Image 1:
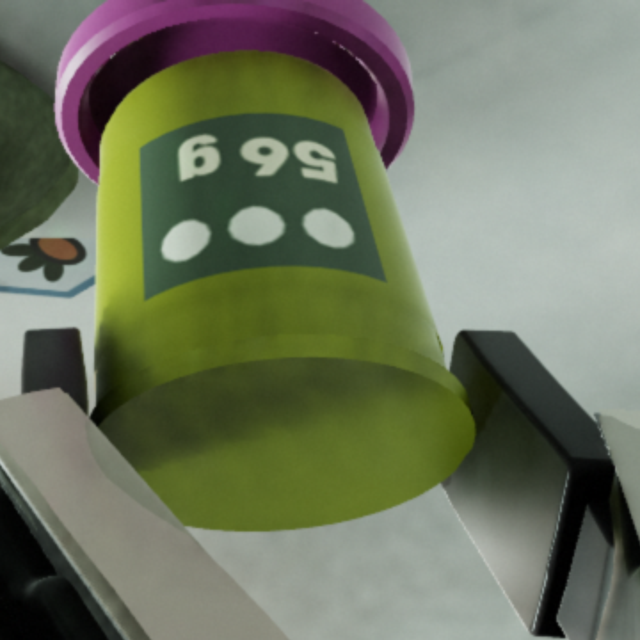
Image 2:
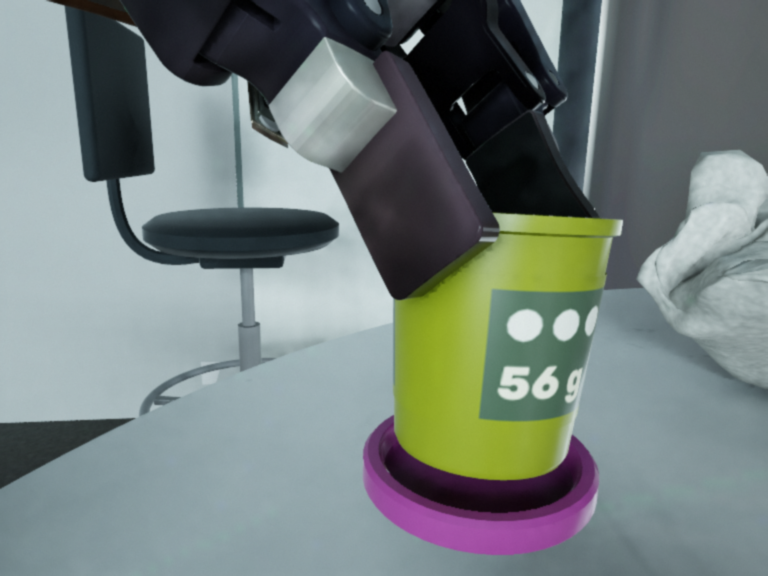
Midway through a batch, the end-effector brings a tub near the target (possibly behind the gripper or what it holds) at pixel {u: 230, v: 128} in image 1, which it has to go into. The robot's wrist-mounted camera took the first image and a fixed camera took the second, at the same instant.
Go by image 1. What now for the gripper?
Tilt the tub's back end 6° to the left, pivoting on its leading end. Then push it straight in.
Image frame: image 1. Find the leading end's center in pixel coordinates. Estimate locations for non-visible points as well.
(231, 140)
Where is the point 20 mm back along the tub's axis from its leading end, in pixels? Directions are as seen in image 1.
(242, 257)
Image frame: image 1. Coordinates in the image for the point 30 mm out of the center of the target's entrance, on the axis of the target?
(221, 309)
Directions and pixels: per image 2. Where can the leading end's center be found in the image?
(478, 439)
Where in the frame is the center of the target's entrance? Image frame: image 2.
(477, 449)
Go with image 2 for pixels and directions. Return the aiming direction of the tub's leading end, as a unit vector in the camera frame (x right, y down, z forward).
[-0.05, 0.99, 0.15]
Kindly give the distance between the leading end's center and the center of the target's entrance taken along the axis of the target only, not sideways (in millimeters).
2.2
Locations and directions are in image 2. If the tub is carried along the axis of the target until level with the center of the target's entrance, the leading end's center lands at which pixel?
(477, 449)
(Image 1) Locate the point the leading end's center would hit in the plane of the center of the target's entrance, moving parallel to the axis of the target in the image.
(231, 128)
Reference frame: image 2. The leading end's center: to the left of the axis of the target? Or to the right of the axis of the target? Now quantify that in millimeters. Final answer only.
0.1 mm right
